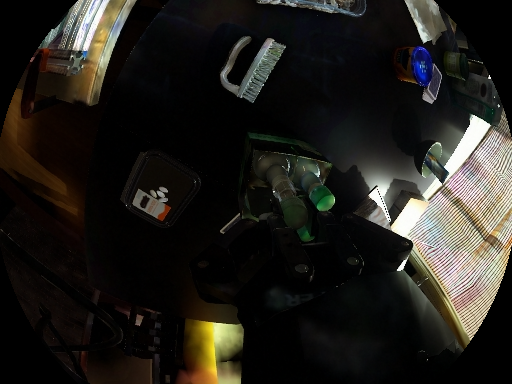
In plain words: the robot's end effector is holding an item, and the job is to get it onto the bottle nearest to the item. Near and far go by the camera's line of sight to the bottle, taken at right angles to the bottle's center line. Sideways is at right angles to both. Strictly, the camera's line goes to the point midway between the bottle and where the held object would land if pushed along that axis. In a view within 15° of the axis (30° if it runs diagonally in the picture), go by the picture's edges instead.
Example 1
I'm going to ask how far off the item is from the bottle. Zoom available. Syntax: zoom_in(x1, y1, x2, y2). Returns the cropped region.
zoom_in(250, 150, 350, 250)
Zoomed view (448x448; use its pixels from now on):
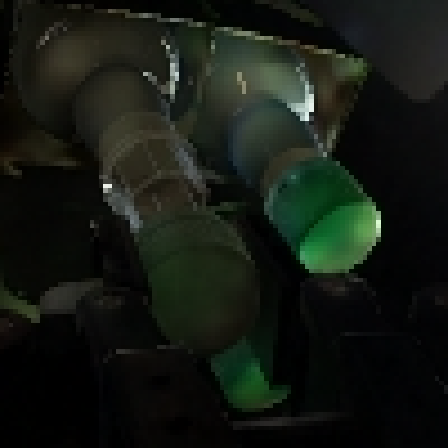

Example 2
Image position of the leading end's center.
[182, 261]

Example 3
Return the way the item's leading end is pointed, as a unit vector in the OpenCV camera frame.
[-0.01, -0.34, 0.94]

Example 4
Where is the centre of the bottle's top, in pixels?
[166, 207]

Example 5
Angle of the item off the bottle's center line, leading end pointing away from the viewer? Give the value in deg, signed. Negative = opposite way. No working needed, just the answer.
18

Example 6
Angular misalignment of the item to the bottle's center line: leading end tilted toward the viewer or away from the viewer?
Away

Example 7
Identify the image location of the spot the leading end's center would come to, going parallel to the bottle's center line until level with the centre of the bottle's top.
[158, 210]

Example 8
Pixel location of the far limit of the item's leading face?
[203, 307]
